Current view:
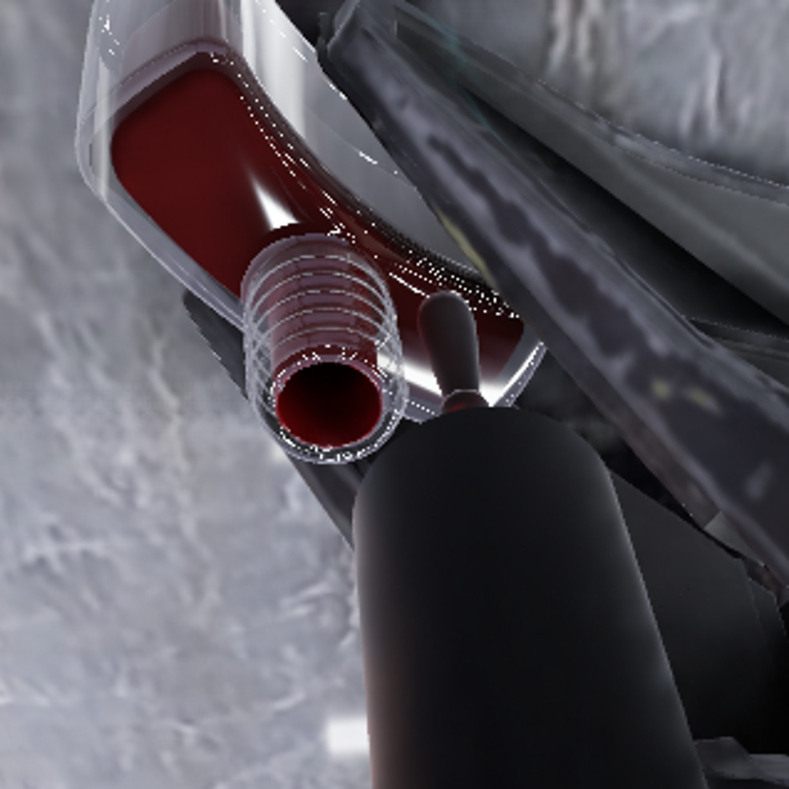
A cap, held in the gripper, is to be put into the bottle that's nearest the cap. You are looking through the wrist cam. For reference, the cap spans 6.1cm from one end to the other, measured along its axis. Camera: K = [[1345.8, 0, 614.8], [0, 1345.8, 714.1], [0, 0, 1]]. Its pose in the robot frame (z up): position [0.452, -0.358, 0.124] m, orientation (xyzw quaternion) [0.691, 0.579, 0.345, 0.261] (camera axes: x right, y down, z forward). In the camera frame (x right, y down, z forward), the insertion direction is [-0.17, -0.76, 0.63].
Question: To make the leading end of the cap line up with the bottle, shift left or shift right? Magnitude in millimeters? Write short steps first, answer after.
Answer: Leading end at [443, 312], bottle at [329, 406]
Gap along the axis ≈ 0.8 mm
Pushed straight in, it lands at [442, 305]
Its miss has a component of 123.8 px right
Scale that way ≈ 13.94 px/mm
Offset = 123.8 / 13.94 = 8.9 mm
Final answer: 8.9 mm left
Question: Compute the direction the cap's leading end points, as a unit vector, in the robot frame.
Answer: [0.10, -0.02, -0.99]
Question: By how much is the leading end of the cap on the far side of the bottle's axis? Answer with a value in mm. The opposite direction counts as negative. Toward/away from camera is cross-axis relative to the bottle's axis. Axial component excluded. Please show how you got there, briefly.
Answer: Leading end at [443, 312], bottle at [329, 406]
Gap along the axis ≈ 0.8 mm
Pushed straight in, it lands at [442, 305]
Its miss has a component of 92.4 px towards the camera
Scale that way ≈ 11.72 px/mm
Offset = 92.4 / 11.72 = 7.9 mm
Final answer: -7.9
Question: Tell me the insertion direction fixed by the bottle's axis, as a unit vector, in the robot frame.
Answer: [0.00, 0.00, -1.00]
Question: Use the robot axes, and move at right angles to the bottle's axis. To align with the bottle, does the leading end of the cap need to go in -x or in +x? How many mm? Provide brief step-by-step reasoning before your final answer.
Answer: Move right ≈ -8.9 mm, along [0.13, 0.99, 0.00]
Move away from the camera ≈ 7.9 mm, along [0.99, -0.13, 0.00]
x: -8.9 × 0.13 + 7.9 × 0.99 = 6.7 mm
Final answer: 6.7 mm +x
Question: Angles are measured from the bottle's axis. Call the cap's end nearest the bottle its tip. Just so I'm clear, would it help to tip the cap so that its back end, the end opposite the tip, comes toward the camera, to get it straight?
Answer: No
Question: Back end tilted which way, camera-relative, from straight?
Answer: Toward the camera.
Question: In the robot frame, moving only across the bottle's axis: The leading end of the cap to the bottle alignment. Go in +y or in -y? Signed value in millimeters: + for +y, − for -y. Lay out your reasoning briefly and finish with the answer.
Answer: Move right ≈ -8.9 mm, along [0.13, 0.99, 0.00]
Move away from the camera ≈ 7.9 mm, along [0.99, -0.13, 0.00]
y: -8.9 × 0.99 + 7.9 × -0.13 = -9.8 mm
Final answer: -9.8
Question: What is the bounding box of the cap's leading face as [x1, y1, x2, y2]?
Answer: [416, 286, 471, 337]
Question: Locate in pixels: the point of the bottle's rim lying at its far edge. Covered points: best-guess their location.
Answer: [335, 445]
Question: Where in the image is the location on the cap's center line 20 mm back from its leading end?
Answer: [473, 471]
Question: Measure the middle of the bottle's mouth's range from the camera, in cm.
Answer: 10.5 cm
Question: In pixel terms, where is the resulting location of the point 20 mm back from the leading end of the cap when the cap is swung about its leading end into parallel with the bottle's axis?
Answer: [474, 500]
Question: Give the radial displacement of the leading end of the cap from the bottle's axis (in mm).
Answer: 11.9
